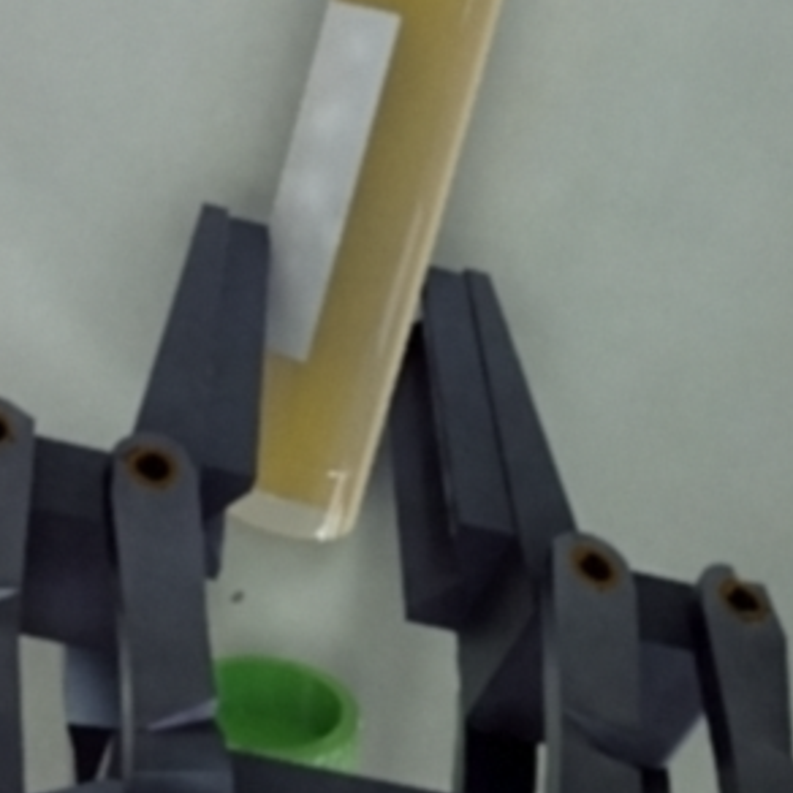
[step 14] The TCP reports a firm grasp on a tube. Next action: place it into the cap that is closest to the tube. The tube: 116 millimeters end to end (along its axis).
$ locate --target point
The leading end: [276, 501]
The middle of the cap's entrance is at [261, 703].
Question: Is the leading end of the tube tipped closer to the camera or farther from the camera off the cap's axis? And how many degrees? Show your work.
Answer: If it were straight, the tube would be seen about 71° from end-on
It's seen about 68° from end-on
Its back end leans 71 - 68 = 3° closer to the camera, so its leading end points farther from the camera
Answer: Farther, 3°
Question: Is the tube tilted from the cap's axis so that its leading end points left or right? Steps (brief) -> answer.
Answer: Leading end at [276, 501]
50 mm back along its center line: [352, 225]
If it were straight, that would be at [294, 214]
The difference has a component of 58.3 px right
At about 5.88 px/mm, that's 58.3 / 5.88 = 9.9 mm
Its back end leans asin(9.9 / 50) = 11° that way, so its leading end points left
Answer: Left
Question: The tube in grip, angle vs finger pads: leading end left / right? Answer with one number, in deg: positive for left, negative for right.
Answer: 0
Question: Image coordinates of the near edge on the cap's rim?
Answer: [258, 750]
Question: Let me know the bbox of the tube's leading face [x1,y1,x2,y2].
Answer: [200, 465, 352, 542]
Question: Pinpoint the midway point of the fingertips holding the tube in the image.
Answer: [328, 295]
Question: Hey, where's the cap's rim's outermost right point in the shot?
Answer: [343, 710]
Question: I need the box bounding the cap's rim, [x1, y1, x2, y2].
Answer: [181, 662, 342, 749]
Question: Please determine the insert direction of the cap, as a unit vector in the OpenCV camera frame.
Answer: [-0.06, 1.00, 0.03]
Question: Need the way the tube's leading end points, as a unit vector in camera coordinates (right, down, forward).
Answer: [-0.25, 0.96, 0.10]
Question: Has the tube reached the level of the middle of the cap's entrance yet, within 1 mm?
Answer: No
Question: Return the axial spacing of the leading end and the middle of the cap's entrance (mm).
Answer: 34.7 mm
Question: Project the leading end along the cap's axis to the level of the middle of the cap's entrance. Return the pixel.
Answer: [264, 697]
